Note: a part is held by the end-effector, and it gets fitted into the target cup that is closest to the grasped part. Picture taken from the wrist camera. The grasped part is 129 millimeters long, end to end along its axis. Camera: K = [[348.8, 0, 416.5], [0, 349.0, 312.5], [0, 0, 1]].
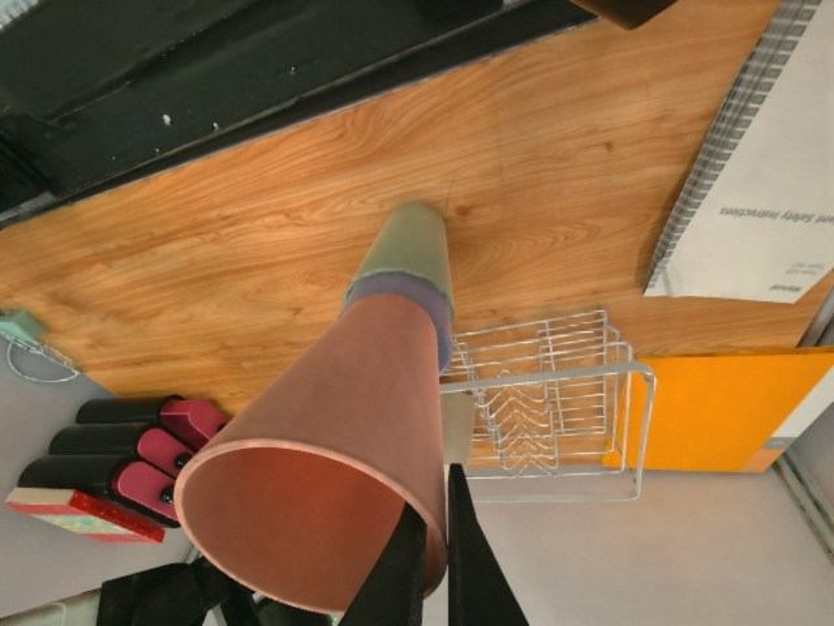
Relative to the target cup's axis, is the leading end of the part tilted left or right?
right
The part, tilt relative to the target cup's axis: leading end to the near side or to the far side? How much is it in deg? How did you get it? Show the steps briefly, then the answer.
If it were straight, the part would be seen about 49° from end-on
It's seen about 33° from end-on
Its rear end leans 49 - 33 = 16° to the near side, so its leading end points to the far side
Final answer: 16° to the far side
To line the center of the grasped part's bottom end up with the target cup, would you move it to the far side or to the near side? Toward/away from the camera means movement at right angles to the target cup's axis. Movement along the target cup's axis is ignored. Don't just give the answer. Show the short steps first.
Leading end at (389, 335), target cup at (390, 350)
Gap along the axis ≈ 8.7 mm
Pushed straight in, it lands at (391, 325)
Its miss has a component of 24.1 px to the near side
Scale that way ≈ 0.96 px/mm
Offset = 24.1 / 0.96 = 25.1 mm
Final answer: far side
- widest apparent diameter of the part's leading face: 94 px
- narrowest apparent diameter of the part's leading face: 80 px
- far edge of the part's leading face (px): (380, 372)
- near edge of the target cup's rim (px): (399, 309)
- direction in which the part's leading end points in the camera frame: [0.13, -0.45, 0.88]
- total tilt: 17°
